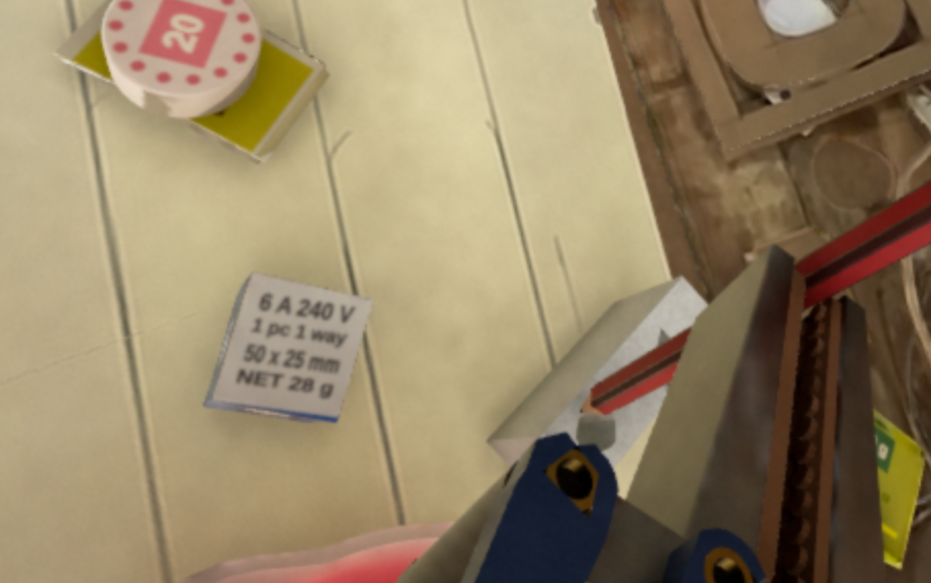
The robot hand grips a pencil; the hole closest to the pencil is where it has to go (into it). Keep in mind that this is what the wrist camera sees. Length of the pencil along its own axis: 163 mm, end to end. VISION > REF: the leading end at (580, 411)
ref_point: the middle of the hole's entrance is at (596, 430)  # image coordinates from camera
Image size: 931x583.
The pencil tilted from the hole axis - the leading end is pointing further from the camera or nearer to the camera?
Nearer
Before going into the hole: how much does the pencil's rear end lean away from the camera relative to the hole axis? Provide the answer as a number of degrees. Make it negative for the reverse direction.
+2
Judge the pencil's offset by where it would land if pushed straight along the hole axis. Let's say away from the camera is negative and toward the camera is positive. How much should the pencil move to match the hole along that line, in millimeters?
-4 mm
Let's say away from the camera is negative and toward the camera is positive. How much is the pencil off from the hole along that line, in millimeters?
+4 mm
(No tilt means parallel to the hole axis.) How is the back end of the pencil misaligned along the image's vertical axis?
Tilted up
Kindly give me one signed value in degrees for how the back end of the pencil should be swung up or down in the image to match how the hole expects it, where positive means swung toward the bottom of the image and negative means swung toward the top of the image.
+9°
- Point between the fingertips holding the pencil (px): (776, 327)
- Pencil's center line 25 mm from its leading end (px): (622, 388)
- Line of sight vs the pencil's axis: 24°
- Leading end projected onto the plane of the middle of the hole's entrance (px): (579, 411)
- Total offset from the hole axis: 6 mm
